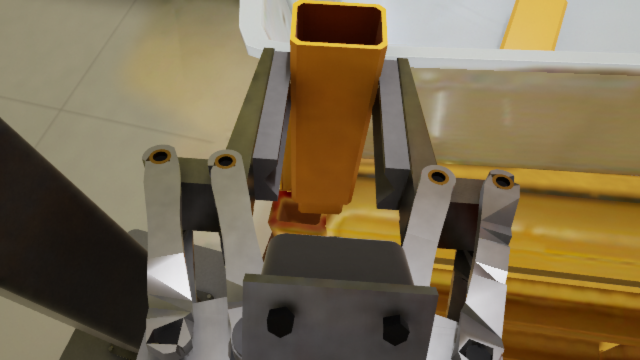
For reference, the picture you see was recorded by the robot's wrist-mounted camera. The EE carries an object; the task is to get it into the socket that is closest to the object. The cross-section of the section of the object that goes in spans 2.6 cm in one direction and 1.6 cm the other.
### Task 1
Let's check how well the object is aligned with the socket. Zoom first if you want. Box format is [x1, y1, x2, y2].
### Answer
[240, 110, 380, 250]
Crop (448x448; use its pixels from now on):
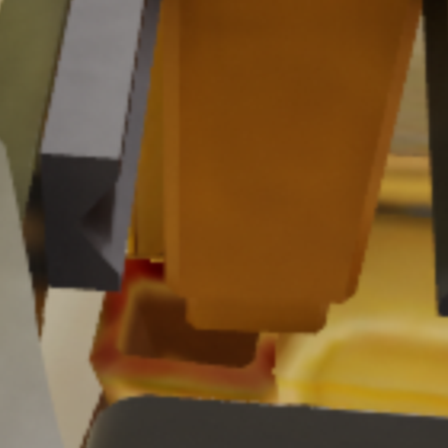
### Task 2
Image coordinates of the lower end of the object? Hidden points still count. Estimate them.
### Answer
(256, 293)
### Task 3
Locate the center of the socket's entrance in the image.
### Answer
(190, 321)
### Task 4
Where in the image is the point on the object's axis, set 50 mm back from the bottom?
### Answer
(271, 156)
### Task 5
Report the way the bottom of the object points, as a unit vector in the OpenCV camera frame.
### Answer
[-0.05, 0.48, 0.87]
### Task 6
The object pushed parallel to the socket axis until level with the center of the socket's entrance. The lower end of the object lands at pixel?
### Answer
(259, 304)
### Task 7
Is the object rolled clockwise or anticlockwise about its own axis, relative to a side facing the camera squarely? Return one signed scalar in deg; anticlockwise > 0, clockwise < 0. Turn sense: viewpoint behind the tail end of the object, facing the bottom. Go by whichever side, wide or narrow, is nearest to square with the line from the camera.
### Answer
4
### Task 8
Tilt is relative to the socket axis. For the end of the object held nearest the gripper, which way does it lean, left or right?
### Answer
right
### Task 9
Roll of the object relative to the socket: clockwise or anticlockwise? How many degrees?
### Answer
Anticlockwise, 8°
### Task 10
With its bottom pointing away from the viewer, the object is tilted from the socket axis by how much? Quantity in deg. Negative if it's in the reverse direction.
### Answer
2
